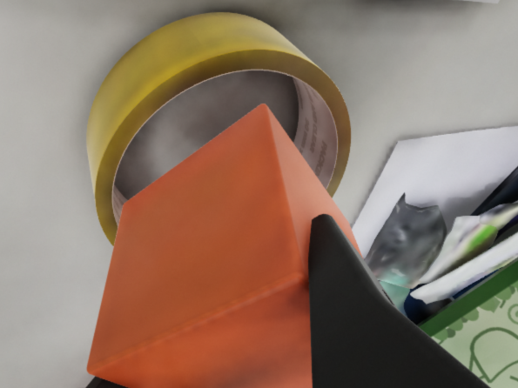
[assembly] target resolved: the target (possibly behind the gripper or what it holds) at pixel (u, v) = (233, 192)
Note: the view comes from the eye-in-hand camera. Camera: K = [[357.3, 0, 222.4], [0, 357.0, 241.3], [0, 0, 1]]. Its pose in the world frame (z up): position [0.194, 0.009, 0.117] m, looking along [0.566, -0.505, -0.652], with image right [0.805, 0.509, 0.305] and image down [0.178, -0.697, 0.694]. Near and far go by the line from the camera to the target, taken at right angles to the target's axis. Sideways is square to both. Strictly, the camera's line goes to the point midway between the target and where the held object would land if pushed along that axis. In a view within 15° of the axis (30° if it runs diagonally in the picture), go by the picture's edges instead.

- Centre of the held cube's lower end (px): (241, 212)
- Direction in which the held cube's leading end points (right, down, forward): [-0.05, -0.74, 0.67]
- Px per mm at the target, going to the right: 3.1
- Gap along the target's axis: 13.0 mm
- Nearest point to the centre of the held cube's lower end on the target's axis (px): (247, 218)
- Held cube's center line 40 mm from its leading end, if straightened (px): (302, 326)
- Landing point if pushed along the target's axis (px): (228, 186)

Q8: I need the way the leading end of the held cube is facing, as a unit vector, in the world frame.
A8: [0.21, 0.15, -0.97]

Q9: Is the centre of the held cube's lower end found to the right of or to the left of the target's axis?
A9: Left

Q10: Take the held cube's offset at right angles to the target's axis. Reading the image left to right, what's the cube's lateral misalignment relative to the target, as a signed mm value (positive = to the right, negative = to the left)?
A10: -0.7 mm

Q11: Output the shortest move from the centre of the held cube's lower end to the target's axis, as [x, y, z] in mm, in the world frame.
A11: [3.3, -1.4, 0.0]

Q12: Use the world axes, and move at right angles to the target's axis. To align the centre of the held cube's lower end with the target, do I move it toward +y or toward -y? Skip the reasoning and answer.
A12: -y

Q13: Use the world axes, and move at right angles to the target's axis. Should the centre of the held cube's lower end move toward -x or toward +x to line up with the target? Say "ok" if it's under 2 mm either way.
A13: +x

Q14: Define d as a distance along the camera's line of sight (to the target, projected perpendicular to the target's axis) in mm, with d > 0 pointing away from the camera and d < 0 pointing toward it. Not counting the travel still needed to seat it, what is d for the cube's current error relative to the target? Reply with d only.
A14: -3.5

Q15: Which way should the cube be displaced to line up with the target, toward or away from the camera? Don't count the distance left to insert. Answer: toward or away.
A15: away

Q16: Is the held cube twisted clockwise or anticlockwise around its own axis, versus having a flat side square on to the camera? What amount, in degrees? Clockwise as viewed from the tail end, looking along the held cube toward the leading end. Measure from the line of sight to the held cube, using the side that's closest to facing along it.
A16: Anticlockwise, 31 degrees

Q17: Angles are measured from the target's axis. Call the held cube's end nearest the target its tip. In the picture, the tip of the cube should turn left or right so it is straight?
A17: left

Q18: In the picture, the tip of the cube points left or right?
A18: right
